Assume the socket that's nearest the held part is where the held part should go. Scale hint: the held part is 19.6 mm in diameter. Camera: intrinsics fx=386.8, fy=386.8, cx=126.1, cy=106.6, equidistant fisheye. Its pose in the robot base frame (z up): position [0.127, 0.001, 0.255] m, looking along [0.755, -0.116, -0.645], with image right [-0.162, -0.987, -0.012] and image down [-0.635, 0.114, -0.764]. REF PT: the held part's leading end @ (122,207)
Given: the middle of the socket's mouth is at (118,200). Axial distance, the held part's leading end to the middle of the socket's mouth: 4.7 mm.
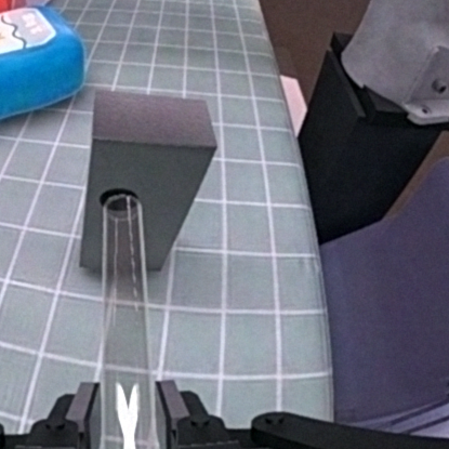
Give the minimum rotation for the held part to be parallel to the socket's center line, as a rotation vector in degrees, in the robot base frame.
[-1, -7, -1]
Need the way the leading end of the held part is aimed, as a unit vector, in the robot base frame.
[0.98, -0.13, -0.12]
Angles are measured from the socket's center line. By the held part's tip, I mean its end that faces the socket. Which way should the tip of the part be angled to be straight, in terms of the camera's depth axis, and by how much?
Toward the camera, 7°
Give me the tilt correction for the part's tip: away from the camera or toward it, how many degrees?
Toward the camera, 7°
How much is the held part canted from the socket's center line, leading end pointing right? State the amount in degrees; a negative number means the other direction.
-1
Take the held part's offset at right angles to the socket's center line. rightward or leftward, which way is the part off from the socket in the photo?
rightward
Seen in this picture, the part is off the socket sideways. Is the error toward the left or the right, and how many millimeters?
Toward the right, 2 mm
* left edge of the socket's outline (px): (99,200)
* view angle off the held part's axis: 48°
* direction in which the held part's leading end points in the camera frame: [-0.03, -0.55, 0.84]
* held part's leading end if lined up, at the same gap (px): (118,207)
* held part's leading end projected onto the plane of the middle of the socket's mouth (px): (122,200)
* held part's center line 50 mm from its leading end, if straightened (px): (123,297)
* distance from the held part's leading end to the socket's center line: 0.002 m
